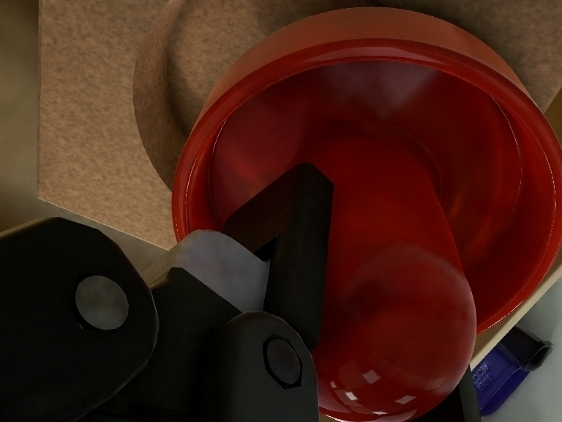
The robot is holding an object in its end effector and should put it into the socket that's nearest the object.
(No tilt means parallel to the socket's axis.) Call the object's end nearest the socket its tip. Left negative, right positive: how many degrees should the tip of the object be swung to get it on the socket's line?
8.0°
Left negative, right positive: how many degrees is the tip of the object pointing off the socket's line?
-8.0°
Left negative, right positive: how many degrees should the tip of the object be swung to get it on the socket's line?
8.0°
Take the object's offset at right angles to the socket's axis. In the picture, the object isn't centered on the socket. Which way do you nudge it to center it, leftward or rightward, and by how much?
Leftward, 22.3 mm
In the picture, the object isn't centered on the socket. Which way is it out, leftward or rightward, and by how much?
Rightward, 22.3 mm
